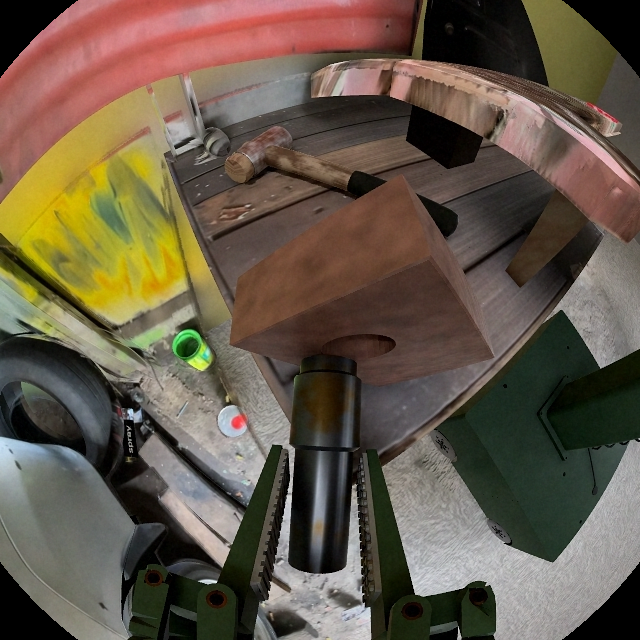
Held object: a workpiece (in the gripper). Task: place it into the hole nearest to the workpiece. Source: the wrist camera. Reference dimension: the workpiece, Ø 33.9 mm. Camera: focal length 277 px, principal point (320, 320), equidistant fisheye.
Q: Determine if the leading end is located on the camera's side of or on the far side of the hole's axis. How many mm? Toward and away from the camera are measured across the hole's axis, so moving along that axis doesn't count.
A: Far side, 8.2 mm

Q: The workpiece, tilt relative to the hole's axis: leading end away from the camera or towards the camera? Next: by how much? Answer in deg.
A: Away, 1°

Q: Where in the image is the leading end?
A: (329, 360)

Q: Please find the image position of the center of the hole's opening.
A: (358, 348)

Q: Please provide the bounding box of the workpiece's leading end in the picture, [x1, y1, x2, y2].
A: [302, 351, 355, 367]

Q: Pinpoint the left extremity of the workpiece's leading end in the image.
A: (303, 359)

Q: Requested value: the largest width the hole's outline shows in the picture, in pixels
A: 75 px

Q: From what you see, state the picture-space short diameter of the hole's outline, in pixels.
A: 25 px

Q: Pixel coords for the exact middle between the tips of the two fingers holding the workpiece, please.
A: (323, 468)

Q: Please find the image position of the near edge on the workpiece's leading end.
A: (327, 351)

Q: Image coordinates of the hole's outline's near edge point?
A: (359, 334)

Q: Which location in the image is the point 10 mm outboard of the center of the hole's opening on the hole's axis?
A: (360, 368)

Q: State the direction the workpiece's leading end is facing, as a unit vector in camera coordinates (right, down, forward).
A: [0.06, -0.90, 0.44]

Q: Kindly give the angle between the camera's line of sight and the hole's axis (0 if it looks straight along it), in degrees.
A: 71°

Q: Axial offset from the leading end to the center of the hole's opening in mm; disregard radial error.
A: 2.6 mm

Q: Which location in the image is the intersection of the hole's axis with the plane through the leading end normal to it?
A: (358, 353)

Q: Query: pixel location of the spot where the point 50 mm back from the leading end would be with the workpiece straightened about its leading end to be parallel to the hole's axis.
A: (332, 458)

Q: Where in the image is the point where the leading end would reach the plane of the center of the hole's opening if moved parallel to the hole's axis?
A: (328, 355)
